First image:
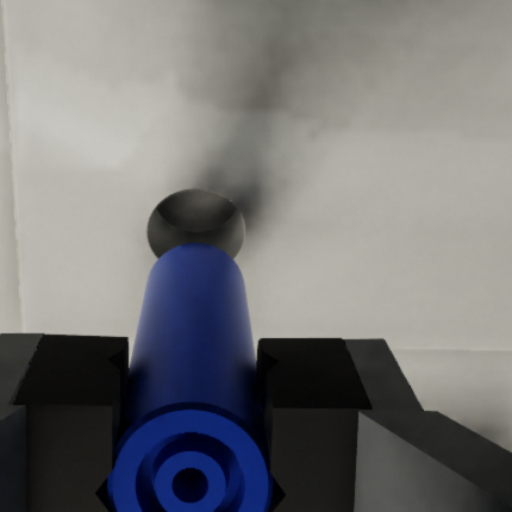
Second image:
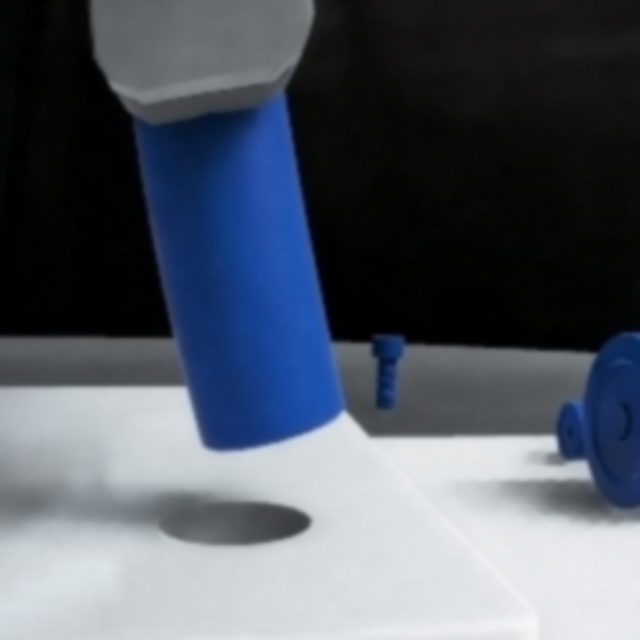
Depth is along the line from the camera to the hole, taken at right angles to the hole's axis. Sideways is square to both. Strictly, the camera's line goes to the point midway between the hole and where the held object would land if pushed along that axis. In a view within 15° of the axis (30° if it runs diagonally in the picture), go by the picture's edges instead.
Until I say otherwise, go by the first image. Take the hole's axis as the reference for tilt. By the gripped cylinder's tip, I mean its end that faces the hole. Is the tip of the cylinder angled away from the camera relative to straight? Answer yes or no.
yes
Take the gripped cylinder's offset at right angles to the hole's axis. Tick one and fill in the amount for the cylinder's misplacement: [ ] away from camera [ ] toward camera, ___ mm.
Away from camera, 4.5 mm
